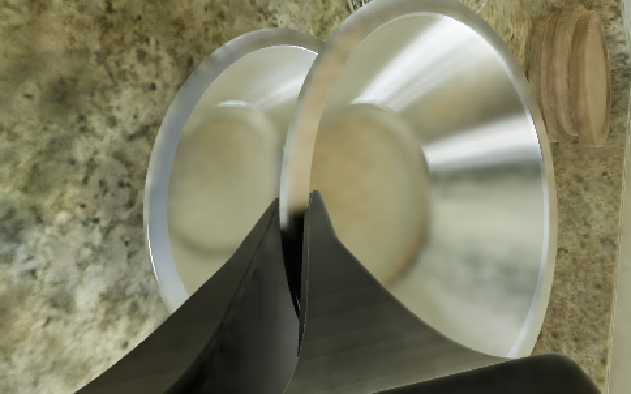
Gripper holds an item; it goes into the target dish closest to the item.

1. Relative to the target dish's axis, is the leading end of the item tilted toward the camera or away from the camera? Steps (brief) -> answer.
If it were straight, the item would be seen about 55° from end-on
It's seen about 43° from end-on
Its back end leans 55 - 43 = 12° toward the camera, so its leading end points away from the camera
Answer: away
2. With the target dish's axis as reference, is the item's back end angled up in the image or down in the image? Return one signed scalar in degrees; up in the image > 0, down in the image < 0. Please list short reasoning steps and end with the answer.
Leading end at [362, 197]
30 mm back along its center line: [419, 196]
If it were straight, that would be at [428, 205]
The difference has a component of 7.0 px up in the image
At about 2.78 px/mm, that's 7.0 / 2.78 = 2.5 mm
Its back end leans asin(2.5 / 30) = 5° that way, so its leading end points down in the image
Answer: +5
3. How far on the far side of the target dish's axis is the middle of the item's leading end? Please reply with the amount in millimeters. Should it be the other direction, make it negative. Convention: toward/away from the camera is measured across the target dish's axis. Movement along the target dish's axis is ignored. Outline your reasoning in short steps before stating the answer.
Leading end at [362, 197], target dish at [296, 187]
Gap along the axis ≈ 36.8 mm
Pushed straight in, it lands at [294, 189]
Its miss has a component of 0.8 px toward the camera
Scale that way ≈ 1.53 px/mm
Offset = 0.8 / 1.53 = 0.5 mm
Answer: -0.5
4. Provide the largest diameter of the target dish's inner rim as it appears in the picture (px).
296
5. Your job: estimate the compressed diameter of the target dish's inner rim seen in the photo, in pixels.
203
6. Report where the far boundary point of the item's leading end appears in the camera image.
[422, 202]
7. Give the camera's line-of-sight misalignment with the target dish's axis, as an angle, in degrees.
48
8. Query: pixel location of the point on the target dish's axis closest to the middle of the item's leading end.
[363, 194]
